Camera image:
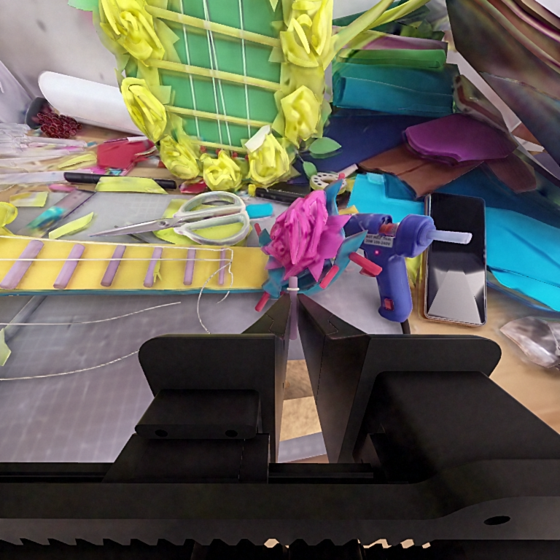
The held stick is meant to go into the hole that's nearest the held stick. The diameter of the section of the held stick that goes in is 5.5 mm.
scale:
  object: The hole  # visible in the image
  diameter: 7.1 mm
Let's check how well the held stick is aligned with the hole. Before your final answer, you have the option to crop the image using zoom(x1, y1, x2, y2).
zoom(190, 280, 340, 430)
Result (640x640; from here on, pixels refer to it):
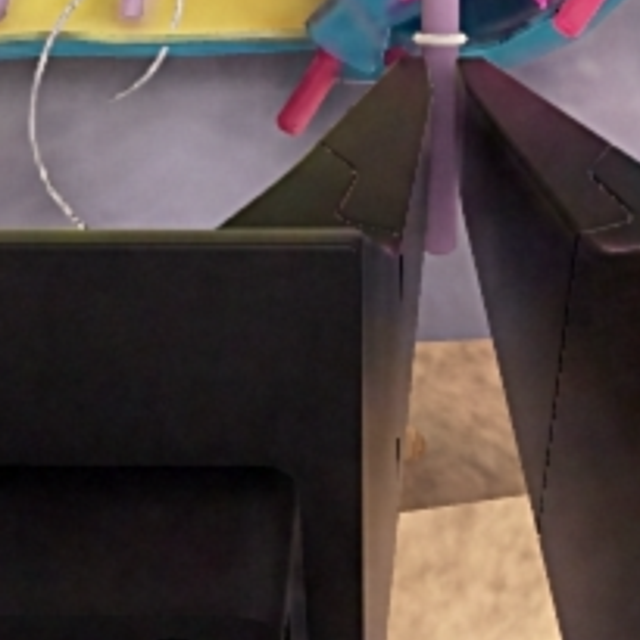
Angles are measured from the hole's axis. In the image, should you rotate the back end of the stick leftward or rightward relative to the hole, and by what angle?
Rightward, 11°
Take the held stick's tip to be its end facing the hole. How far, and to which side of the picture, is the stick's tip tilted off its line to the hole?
11° to the right
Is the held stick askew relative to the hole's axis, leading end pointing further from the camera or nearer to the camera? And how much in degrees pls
nearer, 4 deg
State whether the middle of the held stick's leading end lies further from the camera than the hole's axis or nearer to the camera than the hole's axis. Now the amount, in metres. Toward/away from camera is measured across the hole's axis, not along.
further, 0.0059 m
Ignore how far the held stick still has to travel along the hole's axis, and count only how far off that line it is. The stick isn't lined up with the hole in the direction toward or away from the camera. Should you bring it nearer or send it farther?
Nearer
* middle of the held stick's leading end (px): (438, 250)
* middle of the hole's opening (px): (402, 441)
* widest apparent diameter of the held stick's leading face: 37 px
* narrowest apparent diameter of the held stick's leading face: 13 px
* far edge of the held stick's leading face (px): (440, 243)
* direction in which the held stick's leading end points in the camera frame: [0.00, 1.00, 0.02]
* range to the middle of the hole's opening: 12.5 cm
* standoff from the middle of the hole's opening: 0.0273 m
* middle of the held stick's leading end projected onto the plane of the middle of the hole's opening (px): (404, 413)
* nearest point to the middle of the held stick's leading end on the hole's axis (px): (438, 269)
